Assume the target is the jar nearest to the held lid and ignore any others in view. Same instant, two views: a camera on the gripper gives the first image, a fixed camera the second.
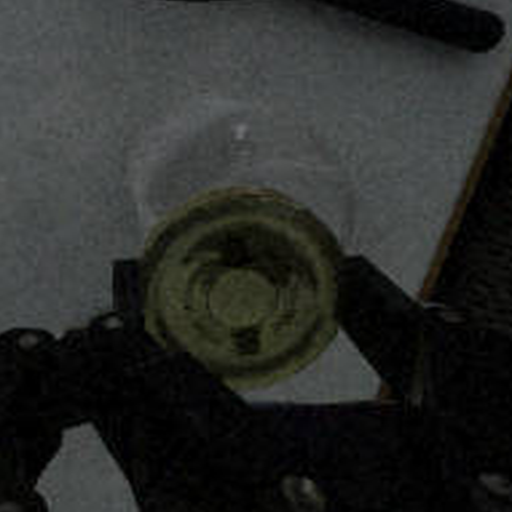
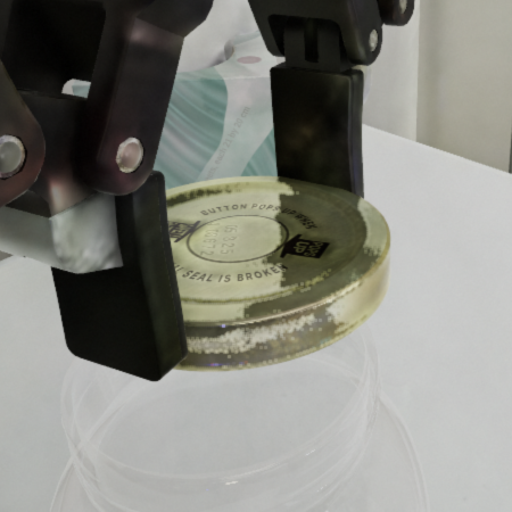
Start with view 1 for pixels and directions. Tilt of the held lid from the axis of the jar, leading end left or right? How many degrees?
4° right
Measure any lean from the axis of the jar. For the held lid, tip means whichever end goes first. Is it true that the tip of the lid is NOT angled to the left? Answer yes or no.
yes
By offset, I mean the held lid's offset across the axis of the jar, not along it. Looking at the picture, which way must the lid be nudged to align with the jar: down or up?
Up
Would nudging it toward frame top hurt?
No
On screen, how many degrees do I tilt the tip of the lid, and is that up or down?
2°, down
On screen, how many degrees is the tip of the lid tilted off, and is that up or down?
2°, up
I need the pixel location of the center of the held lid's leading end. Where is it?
[233, 283]
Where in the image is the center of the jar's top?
[290, 251]
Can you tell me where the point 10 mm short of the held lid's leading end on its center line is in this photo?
[241, 298]
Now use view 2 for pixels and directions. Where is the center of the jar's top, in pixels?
[224, 356]
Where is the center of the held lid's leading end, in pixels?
[243, 276]
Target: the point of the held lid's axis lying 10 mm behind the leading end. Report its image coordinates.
[239, 237]
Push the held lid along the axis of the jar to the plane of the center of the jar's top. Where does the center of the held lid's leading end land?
[245, 291]
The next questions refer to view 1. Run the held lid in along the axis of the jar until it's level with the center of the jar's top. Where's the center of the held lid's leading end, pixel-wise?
[230, 278]
